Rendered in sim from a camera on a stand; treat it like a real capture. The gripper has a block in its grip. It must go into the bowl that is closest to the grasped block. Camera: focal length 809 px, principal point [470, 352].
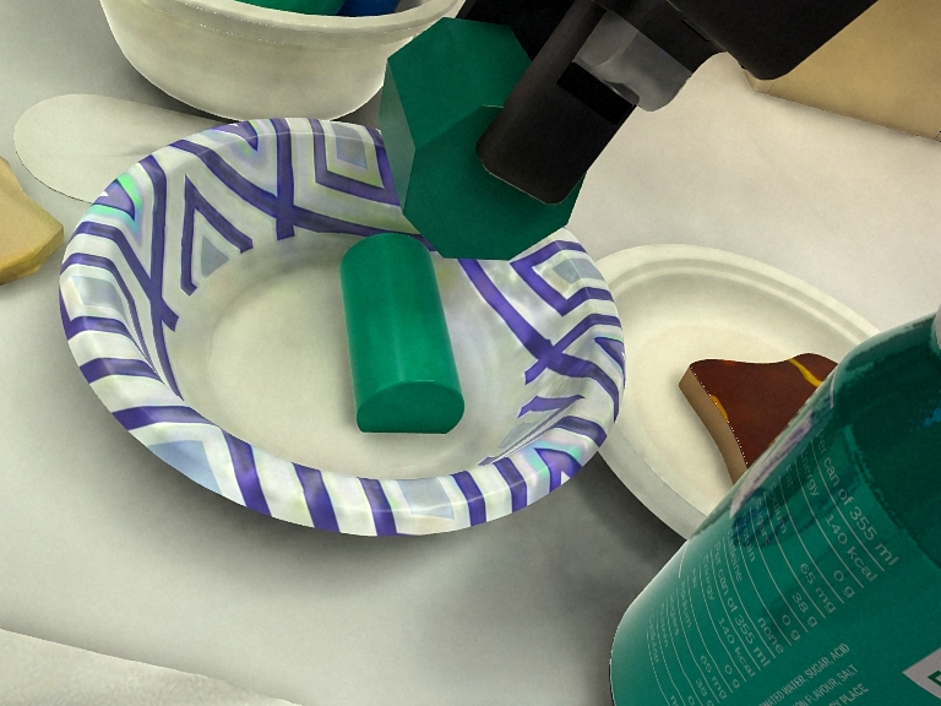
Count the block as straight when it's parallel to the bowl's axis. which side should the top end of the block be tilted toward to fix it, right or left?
right
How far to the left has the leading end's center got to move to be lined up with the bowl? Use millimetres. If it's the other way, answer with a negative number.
+16
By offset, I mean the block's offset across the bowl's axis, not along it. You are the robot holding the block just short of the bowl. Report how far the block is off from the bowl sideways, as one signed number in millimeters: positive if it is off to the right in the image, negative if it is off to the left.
+16 mm
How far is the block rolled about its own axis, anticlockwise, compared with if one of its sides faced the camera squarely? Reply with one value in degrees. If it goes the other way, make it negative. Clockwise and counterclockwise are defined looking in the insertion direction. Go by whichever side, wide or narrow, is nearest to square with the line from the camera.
+20
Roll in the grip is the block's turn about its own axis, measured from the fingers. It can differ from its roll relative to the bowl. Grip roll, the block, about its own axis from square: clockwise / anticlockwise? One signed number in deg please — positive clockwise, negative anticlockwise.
+2
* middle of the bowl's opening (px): [372, 281]
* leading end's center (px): [458, 209]
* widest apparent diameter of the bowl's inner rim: 484 px
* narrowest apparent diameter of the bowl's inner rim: 321 px
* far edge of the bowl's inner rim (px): [413, 160]
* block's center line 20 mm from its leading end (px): [477, 138]
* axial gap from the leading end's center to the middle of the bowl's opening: 31 mm
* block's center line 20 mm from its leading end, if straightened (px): [481, 140]
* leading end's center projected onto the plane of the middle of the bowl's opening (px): [429, 298]
